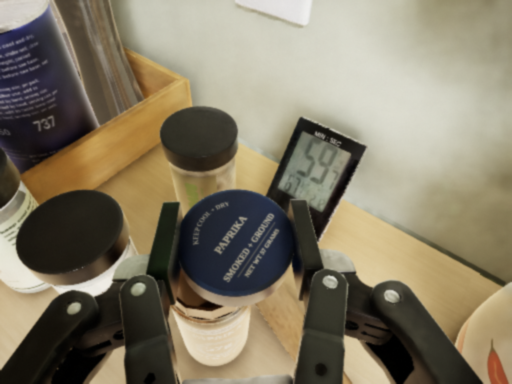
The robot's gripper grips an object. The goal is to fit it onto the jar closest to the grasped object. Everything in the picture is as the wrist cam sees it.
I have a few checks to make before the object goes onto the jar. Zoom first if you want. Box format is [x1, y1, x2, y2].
[90, 114, 360, 384]
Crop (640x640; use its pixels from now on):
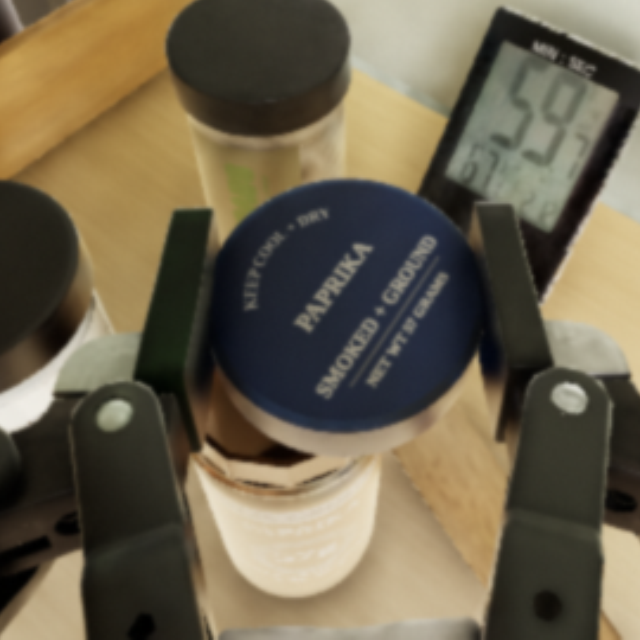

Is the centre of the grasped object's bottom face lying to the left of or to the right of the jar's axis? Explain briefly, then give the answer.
Lower end at (346, 323), jar at (281, 359)
Gap along the axis ≈ 13.2 mm
Pushed straight on, it lands at (346, 356)
Its miss has a component of 65.2 px to the right
Scale that way ≈ 5.0 px/mm
Offset = 65.2 / 5.0 = 13.0 mm
=> right

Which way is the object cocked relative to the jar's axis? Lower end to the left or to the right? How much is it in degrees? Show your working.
Lower end at (346, 323)
10 mm back along its center line: (345, 299)
If it were straight, that would be at (346, 295)
The difference has a component of 0.7 px to the left
At about 5.58 px/mm, that's 0.7 / 5.58 = 0.1 mm
Its tail end leans asin(0.1 / 10) = 1° that way, so its lower end points to the right
=> 1° right

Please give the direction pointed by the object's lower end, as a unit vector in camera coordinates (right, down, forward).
[-0.04, 0.57, 0.82]

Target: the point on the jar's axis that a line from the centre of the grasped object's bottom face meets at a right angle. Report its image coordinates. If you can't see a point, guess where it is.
(276, 326)
